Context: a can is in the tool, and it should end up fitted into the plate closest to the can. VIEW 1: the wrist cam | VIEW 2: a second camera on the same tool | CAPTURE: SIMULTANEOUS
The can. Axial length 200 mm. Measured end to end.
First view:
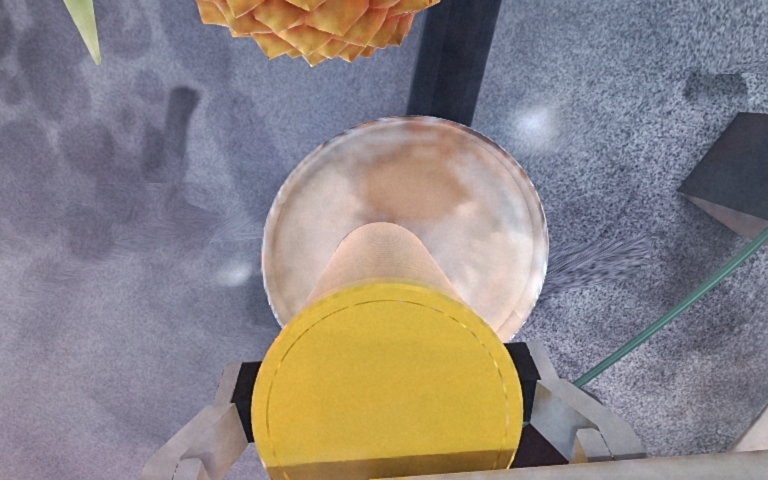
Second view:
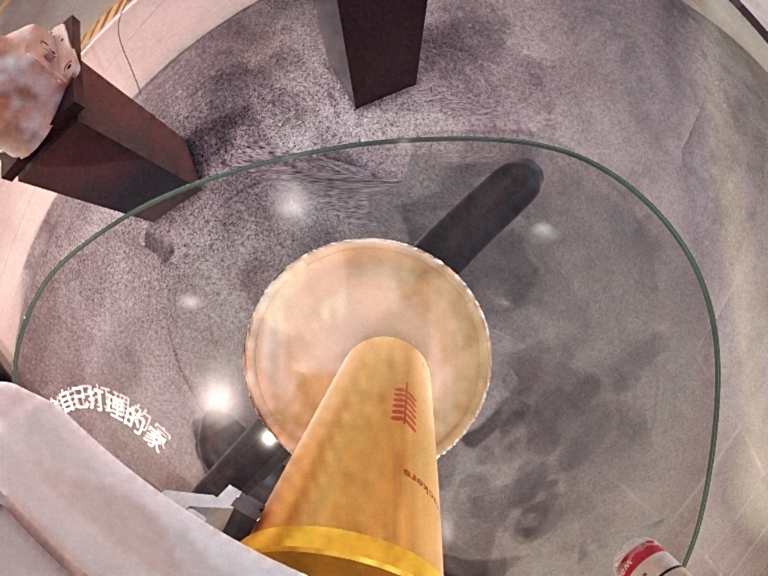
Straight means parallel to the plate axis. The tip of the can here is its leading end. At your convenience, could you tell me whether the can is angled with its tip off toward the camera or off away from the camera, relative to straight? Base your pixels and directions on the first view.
Away
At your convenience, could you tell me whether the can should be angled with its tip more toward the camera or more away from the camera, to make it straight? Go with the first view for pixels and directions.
Toward
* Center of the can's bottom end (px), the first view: (381,271)
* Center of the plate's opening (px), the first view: (405,264)
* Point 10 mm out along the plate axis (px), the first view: (406,269)
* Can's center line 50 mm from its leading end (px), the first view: (382,288)
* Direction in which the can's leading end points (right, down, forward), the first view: [-0.01, -0.12, 0.99]
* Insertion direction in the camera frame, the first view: [-0.04, -0.30, 0.95]
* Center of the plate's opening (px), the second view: (365,367)
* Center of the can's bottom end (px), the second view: (385,377)
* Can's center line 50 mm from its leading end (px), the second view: (379,407)
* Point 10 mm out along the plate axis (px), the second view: (364,369)
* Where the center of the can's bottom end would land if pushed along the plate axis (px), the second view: (385,375)
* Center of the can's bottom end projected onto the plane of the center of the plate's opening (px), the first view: (381,268)
